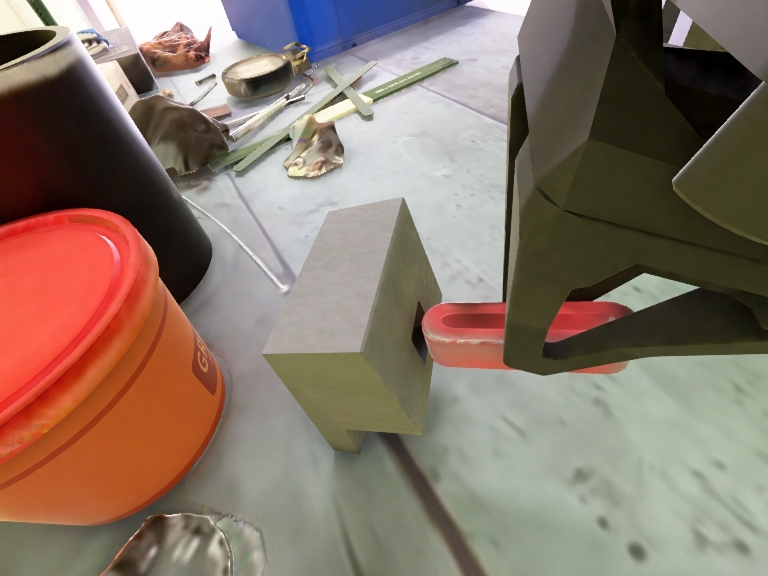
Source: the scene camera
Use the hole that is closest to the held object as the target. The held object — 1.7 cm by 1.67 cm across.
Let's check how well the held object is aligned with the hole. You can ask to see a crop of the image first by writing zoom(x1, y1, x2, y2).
zoom(330, 230, 590, 490)
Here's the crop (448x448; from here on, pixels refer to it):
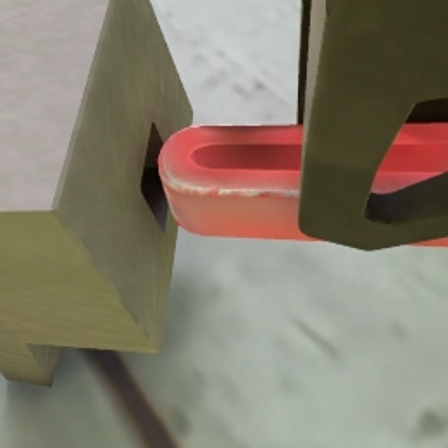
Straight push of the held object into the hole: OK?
Not yet. Tilt the held object's rear end 3 degrees up in the image and 6 degrees toward the camera, pivoting on its leading end. Shift the held object 4.3 mm away from the camera. Then push it straight in.
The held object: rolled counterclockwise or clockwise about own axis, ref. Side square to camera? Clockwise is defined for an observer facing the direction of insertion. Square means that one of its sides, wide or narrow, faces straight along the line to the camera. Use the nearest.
clockwise
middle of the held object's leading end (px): (164, 178)
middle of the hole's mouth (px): (158, 177)
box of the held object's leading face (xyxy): [154, 136, 173, 219]
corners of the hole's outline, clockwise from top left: (152, 119), (174, 166), (164, 234), (139, 189)
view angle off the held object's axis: 79 degrees
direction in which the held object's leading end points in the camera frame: [-0.95, 0.02, 0.31]
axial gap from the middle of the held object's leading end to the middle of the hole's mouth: 2.7 mm
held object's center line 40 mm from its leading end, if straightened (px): (371, 171)
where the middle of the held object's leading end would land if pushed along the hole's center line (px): (152, 179)
